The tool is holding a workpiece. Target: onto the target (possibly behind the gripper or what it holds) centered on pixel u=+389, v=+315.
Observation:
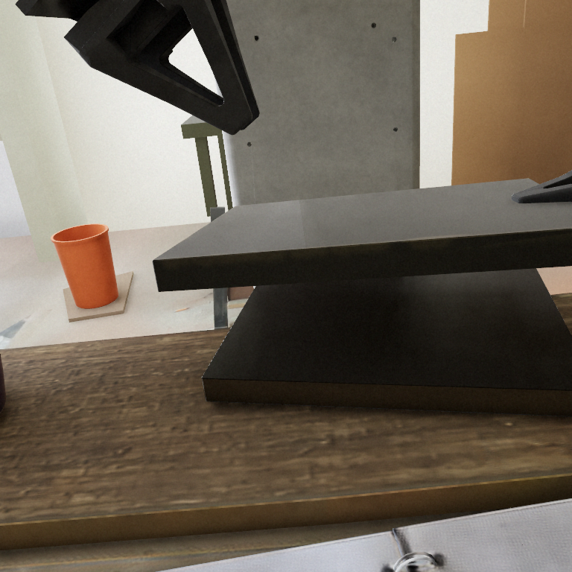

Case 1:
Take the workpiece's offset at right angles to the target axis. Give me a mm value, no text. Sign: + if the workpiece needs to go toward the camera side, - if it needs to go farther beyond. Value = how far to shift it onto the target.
4.7
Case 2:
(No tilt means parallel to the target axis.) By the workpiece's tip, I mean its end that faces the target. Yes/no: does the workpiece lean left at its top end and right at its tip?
yes
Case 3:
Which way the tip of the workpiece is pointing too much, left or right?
It points too much to the right.
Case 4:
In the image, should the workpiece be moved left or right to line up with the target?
Right
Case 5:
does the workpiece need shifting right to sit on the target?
yes
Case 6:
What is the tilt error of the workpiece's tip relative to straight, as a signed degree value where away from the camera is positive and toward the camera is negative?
-6.7°
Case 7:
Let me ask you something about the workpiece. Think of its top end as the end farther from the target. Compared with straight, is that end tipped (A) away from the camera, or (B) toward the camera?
A
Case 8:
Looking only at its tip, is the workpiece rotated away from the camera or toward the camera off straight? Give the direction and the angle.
Toward the camera, 6.7°
